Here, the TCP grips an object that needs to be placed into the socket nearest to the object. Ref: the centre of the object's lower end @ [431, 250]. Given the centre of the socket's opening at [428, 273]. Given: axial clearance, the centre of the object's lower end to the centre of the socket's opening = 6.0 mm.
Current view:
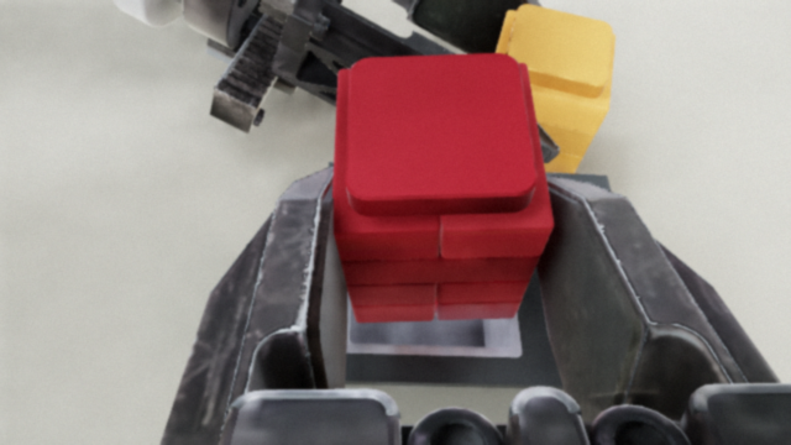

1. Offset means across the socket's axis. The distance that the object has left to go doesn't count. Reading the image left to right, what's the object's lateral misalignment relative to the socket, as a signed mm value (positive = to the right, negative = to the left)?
-1 mm

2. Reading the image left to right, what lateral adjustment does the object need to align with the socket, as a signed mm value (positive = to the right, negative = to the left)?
+1 mm

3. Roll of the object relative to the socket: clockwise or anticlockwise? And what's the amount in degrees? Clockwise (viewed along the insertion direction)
anticlockwise, 1 degree

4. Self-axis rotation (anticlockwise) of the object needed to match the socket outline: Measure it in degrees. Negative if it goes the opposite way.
-1

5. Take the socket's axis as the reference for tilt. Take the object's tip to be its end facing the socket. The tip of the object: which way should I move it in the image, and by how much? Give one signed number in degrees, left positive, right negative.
5°

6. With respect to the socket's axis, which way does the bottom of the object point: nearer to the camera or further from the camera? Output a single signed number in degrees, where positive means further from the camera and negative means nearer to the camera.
+5

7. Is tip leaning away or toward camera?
away

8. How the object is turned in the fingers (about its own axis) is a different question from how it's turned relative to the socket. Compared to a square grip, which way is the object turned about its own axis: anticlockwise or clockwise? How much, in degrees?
anticlockwise, 1 degree

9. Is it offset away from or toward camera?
Away

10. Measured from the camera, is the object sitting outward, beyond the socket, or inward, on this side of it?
Outward

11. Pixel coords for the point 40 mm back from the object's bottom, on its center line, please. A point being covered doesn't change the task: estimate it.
[437, 133]

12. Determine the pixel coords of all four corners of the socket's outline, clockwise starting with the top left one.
[355, 208], [496, 214], [511, 347], [349, 343]

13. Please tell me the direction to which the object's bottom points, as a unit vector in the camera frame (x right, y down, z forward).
[0.03, 0.49, 0.87]

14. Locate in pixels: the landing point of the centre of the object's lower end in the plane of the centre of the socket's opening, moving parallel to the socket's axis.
[428, 264]
